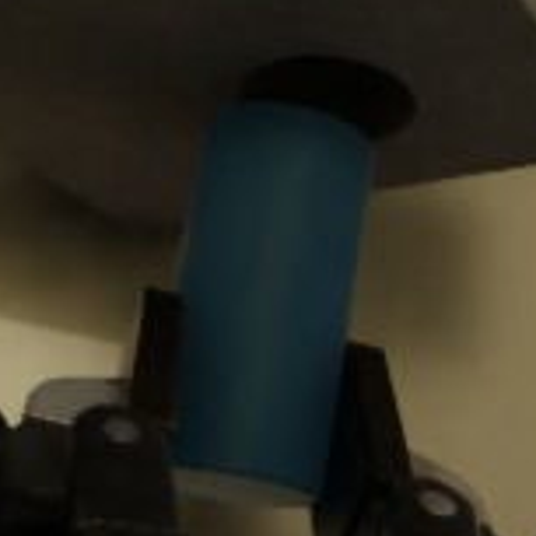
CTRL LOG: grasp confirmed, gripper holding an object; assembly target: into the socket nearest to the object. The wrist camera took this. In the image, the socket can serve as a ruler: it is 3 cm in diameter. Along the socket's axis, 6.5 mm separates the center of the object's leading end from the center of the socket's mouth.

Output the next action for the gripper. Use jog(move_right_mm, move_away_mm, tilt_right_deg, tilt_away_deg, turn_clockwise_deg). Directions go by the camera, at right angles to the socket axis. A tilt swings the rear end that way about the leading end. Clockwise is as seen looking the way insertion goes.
jog(5.4, -3.9, 3, 0, 0)
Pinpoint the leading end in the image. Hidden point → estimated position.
(290, 143)
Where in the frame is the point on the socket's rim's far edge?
(321, 142)
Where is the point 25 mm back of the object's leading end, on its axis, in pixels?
(266, 281)
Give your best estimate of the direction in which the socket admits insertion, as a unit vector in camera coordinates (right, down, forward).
[0.11, -0.94, 0.33]
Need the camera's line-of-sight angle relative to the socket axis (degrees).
61
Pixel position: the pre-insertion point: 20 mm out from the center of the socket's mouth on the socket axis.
(316, 210)
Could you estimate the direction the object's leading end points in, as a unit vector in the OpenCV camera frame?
[0.16, -0.93, 0.32]
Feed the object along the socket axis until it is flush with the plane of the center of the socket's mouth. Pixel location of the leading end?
(294, 109)
